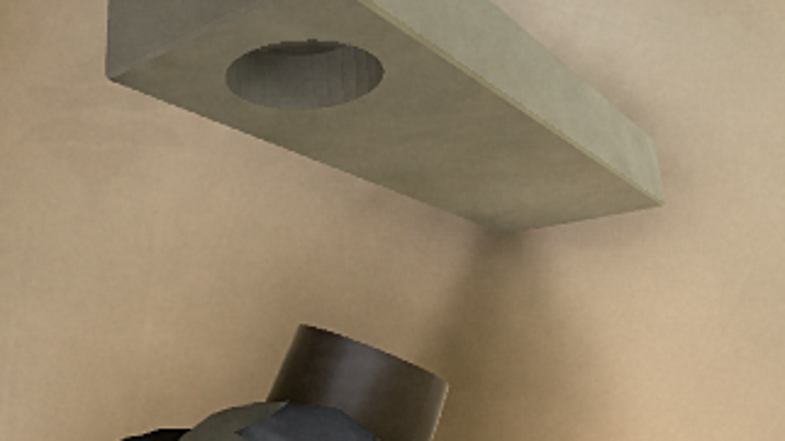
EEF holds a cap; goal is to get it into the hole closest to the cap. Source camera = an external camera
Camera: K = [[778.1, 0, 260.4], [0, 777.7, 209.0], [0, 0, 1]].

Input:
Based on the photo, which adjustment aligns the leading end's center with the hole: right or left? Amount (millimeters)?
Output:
Left, 5.4 mm

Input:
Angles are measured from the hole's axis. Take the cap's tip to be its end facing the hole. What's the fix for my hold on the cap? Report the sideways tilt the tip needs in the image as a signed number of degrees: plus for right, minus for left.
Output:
-23°

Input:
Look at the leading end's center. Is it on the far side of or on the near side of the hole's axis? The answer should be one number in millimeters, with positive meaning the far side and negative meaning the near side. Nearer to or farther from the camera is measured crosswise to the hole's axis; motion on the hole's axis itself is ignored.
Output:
1.9

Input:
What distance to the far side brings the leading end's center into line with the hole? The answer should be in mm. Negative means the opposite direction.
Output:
-1.9

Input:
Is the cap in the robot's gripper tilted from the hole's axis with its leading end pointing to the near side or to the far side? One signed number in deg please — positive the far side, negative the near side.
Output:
0
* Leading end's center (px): [371, 355]
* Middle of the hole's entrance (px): [303, 78]
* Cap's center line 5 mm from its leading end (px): [352, 406]
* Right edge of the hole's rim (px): [384, 73]
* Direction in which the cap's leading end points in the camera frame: [0.38, -0.90, 0.21]
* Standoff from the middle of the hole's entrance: 27.6 mm
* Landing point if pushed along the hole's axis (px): [357, 83]
